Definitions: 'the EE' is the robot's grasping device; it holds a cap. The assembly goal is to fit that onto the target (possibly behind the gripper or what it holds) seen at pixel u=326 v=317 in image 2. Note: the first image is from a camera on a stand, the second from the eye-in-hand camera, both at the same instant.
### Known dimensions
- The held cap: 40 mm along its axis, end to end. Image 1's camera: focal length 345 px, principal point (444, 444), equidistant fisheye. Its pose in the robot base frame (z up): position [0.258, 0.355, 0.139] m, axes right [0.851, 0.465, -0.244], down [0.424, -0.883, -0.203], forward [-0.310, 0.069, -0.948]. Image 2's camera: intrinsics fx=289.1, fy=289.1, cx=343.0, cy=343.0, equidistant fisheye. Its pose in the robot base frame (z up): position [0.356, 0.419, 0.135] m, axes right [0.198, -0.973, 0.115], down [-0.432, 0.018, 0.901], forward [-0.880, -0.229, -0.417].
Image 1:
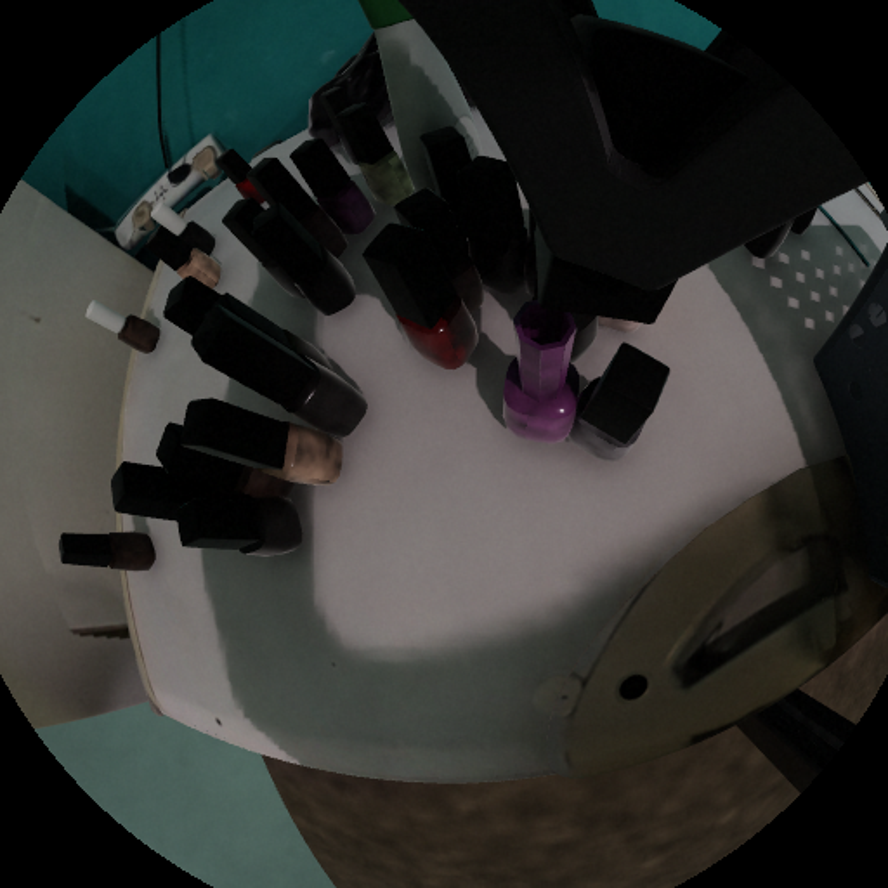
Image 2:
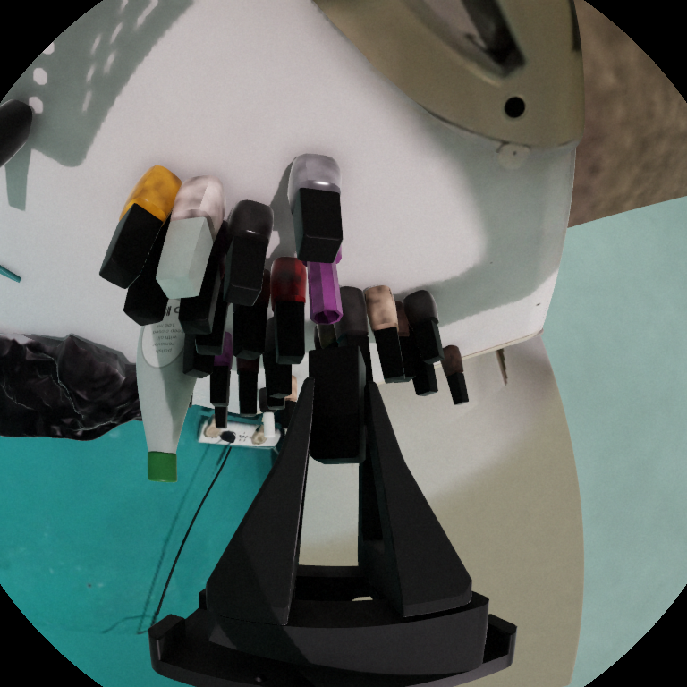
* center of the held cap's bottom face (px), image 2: (338, 359)
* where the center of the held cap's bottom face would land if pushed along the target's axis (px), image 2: (332, 306)
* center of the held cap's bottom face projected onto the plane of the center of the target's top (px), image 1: (579, 340)
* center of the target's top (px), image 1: (544, 322)
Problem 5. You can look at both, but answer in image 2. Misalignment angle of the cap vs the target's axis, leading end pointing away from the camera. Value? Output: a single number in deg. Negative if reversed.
+7
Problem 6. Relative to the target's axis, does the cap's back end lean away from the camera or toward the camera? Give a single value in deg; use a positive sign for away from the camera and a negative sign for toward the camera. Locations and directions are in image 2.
-7
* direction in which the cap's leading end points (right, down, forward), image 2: [-0.01, -0.85, 0.52]
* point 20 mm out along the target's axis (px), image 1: (545, 268)
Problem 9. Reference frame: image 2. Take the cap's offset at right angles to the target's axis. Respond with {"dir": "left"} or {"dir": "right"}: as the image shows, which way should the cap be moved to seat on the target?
{"dir": "left"}
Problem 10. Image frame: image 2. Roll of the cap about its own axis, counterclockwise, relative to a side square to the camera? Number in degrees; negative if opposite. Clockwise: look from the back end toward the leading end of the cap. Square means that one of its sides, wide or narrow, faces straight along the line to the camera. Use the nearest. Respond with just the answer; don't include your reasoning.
+13
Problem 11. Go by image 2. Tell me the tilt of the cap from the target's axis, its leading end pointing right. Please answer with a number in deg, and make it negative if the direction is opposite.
+6
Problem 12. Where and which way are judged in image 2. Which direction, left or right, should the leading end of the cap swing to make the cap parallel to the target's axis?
left
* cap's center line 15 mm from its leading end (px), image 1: (616, 201)
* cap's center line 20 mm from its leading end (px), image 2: (338, 407)
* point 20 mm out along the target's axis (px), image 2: (330, 357)
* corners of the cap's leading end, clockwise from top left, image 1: (534, 228), (634, 244), (656, 325), (538, 309)
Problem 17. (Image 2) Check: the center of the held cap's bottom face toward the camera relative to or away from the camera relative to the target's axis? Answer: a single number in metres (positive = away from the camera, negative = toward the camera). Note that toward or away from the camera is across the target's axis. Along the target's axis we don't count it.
-0.0088
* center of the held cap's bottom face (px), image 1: (593, 271)
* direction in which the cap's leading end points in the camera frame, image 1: [0.10, 0.27, 0.96]
